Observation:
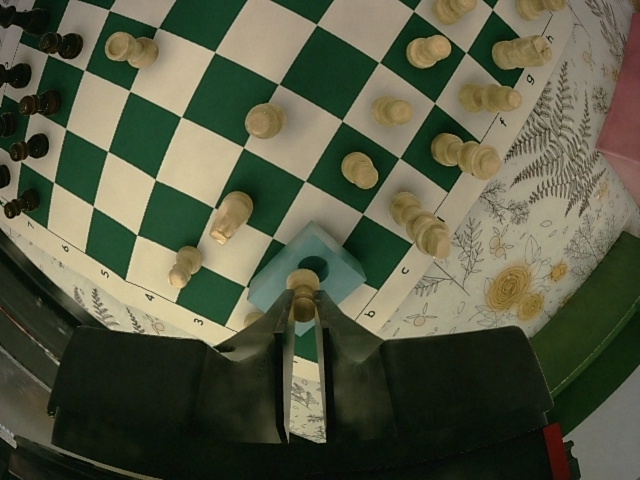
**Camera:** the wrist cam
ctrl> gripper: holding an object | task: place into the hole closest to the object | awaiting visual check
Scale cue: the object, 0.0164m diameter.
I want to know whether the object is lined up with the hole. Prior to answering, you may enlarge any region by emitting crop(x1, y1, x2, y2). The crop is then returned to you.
crop(260, 240, 370, 350)
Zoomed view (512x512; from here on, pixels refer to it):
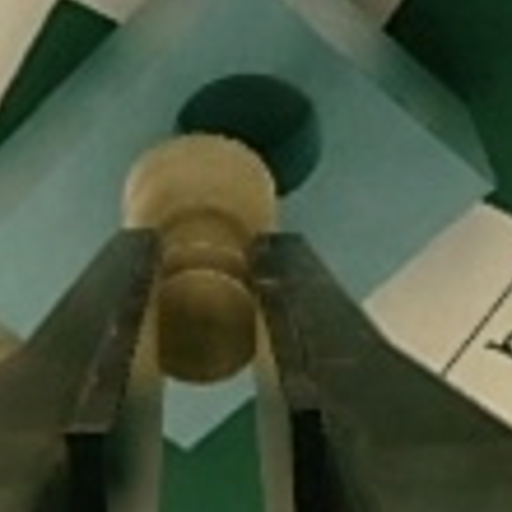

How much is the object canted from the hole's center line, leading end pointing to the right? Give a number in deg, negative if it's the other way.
1

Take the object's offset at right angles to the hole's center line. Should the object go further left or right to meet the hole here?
right

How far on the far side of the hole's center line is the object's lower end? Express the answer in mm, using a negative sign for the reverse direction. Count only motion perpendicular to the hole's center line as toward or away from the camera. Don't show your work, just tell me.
2.7
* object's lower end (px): (199, 198)
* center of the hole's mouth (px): (247, 141)
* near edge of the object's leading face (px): (194, 132)
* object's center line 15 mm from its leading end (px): (200, 276)
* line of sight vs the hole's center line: 30°
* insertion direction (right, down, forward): [-0.07, -0.41, 0.91]
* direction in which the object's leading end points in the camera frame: [-0.06, -0.40, 0.92]
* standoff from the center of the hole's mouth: 6.9 mm
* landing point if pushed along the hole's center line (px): (198, 166)
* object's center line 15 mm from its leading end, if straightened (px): (203, 278)
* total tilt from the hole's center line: 1°
